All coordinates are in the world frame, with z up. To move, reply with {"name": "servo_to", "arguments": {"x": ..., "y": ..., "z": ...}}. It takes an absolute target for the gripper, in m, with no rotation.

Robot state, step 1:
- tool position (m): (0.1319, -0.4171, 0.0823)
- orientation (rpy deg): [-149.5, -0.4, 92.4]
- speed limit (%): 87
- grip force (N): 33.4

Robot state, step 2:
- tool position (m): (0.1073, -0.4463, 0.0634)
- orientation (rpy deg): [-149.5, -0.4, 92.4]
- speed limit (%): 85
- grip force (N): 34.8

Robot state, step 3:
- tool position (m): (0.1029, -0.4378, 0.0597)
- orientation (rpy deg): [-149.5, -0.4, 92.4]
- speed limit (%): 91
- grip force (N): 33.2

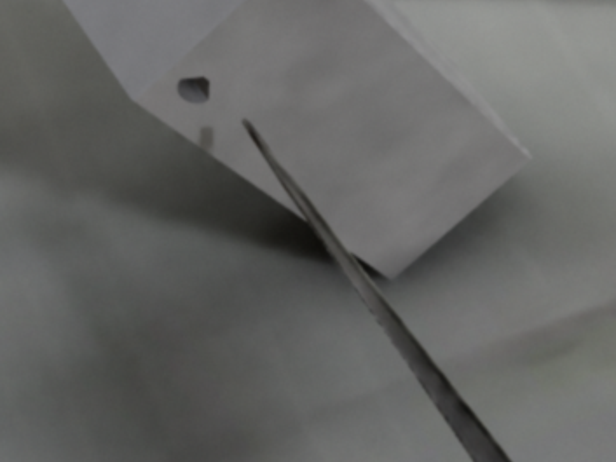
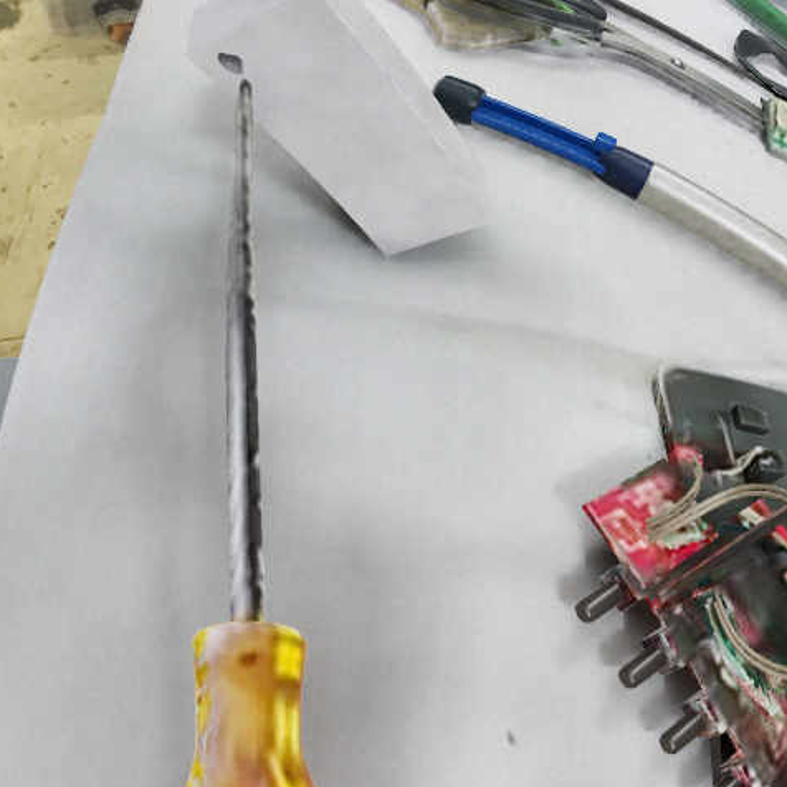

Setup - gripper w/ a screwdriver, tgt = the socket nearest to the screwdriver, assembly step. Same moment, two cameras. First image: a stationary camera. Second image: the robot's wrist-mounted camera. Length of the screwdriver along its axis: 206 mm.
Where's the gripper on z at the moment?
0.0597 m

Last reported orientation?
[-149.5, -0.4, 92.4]

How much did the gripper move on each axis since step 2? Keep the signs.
(-0.0044, 0.0085, -0.0037)
